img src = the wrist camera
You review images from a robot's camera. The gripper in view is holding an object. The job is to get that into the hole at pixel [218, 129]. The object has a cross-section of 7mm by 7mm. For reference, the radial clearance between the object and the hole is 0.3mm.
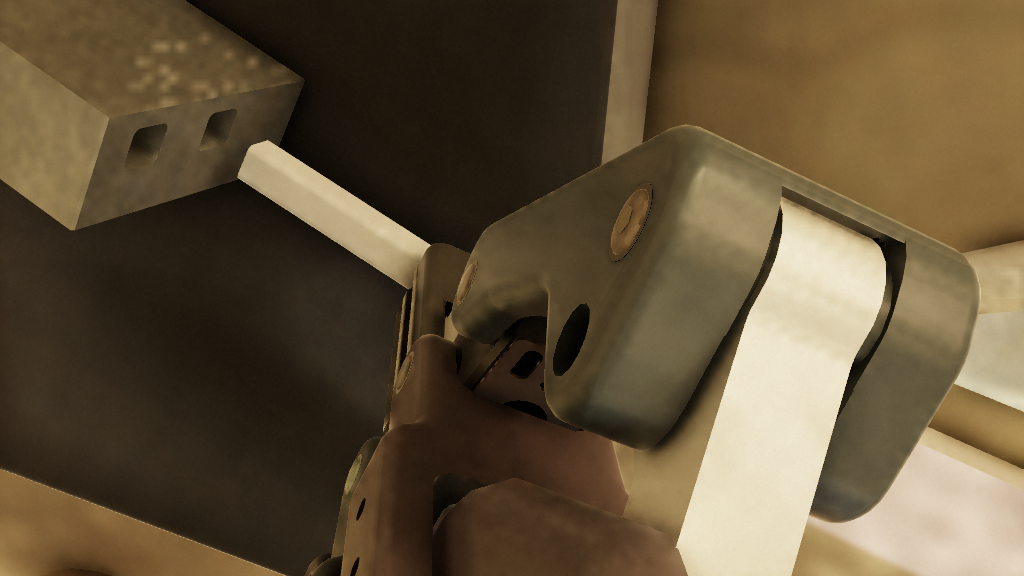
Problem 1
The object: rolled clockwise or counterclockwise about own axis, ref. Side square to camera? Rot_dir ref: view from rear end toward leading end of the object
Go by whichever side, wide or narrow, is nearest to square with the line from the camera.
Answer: counterclockwise

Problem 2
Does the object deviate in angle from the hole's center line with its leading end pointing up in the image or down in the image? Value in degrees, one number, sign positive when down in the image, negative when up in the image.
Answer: +1

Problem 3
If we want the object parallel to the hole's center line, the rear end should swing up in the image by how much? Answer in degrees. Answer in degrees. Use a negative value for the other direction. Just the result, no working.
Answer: -1

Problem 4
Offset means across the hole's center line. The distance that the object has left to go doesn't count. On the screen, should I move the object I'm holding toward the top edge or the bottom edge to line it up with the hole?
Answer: top

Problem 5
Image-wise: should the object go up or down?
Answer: Up

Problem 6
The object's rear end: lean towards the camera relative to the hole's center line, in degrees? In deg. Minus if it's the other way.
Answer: -3

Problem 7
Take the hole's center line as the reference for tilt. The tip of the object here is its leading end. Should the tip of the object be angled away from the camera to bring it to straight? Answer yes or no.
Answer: yes

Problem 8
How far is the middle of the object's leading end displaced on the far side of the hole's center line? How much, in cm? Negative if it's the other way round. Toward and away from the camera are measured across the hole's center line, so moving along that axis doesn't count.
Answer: +0.64

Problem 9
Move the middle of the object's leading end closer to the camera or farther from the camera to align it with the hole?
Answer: closer

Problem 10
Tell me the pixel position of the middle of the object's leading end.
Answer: (253, 159)

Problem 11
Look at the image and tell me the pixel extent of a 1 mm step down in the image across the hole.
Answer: 5.8

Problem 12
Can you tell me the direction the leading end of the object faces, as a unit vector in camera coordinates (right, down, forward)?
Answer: [-0.83, -0.54, 0.12]

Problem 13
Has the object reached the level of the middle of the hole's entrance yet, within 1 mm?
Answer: no

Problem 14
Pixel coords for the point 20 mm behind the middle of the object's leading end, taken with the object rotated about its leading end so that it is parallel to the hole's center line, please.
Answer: (341, 219)

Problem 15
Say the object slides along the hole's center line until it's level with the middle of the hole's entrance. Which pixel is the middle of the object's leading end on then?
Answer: (229, 143)

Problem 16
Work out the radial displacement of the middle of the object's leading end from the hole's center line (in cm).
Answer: 0.64
